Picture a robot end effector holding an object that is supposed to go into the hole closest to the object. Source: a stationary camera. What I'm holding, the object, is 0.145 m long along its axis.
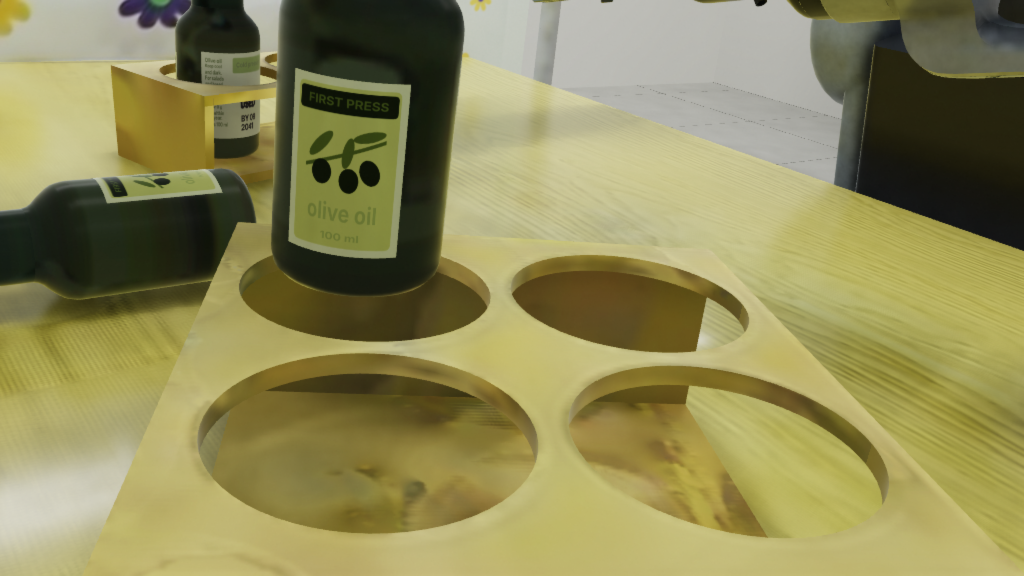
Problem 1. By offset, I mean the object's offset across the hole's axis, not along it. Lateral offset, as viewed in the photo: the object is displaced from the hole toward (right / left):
Left
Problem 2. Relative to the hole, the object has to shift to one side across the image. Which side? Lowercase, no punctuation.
right
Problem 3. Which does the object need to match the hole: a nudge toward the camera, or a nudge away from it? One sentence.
It needs a nudge toward the camera.
